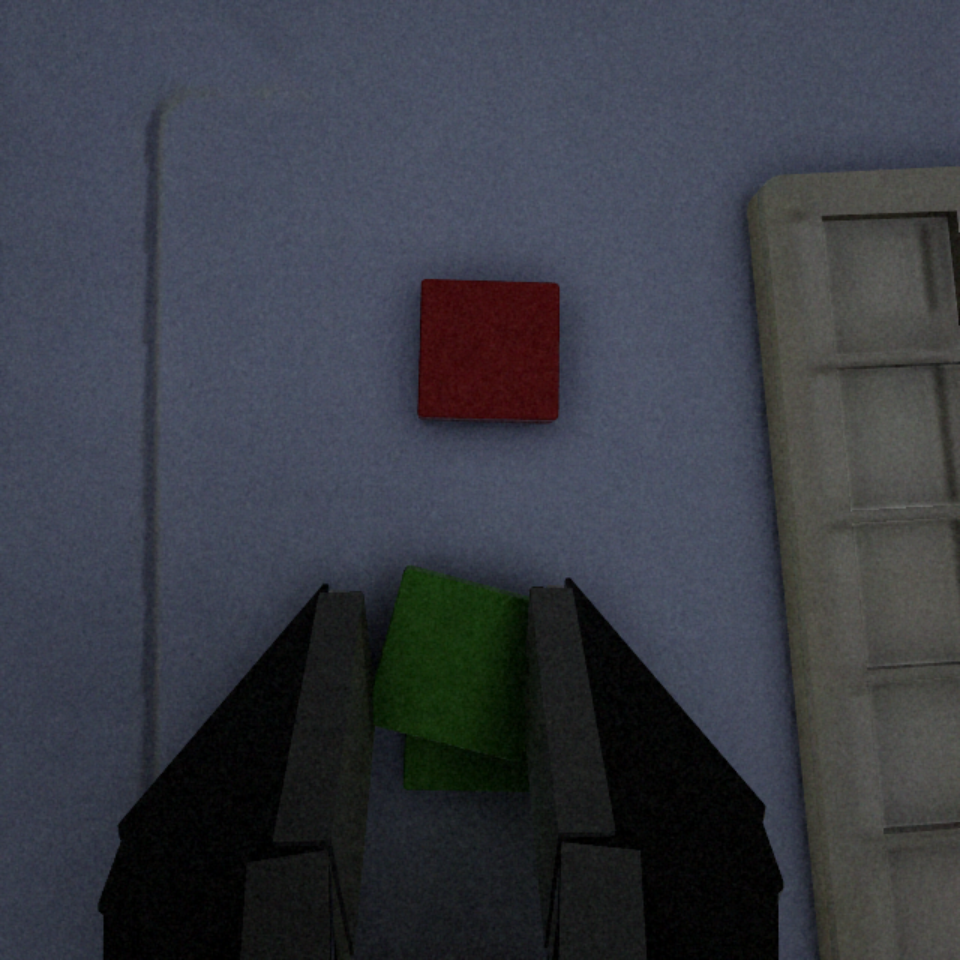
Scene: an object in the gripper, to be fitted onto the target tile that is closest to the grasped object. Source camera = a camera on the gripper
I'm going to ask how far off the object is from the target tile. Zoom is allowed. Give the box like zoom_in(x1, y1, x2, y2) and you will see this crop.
zoom_in(180, 430, 630, 880)
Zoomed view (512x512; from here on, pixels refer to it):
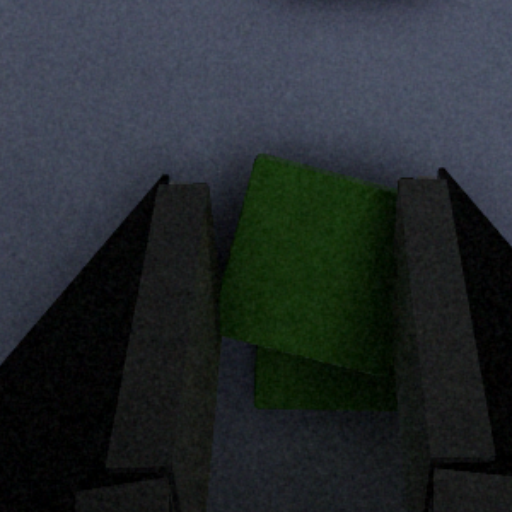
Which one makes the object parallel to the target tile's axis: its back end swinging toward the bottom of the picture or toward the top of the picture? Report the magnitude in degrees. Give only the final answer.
12.5° up
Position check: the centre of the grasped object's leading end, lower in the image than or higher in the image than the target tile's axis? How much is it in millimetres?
12.6 mm higher
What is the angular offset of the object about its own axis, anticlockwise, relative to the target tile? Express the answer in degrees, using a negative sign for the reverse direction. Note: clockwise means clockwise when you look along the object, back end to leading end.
-13.4
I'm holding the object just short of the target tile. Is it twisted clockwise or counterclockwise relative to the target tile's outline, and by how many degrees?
Clockwise, 13.4 degrees.
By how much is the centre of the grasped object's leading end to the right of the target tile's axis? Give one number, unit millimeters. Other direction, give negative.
-3.0
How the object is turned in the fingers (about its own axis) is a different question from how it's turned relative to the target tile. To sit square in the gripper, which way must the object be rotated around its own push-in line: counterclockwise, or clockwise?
It must be rotated counterclockwise, by 16.3 degrees.
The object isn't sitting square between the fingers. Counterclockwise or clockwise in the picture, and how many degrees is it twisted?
Clockwise, 16.3°
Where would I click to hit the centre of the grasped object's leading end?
(323, 262)
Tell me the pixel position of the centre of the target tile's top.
(339, 326)
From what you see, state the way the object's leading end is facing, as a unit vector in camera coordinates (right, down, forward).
[-0.02, -0.15, 0.99]
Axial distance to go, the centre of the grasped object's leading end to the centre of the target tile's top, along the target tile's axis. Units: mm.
Can't tell exactly from nearly end-on: about 3 to 19 mm. A side view would settle it.
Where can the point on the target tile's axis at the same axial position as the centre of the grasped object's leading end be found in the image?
(344, 354)
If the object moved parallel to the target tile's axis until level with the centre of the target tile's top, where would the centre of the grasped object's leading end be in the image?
(320, 244)
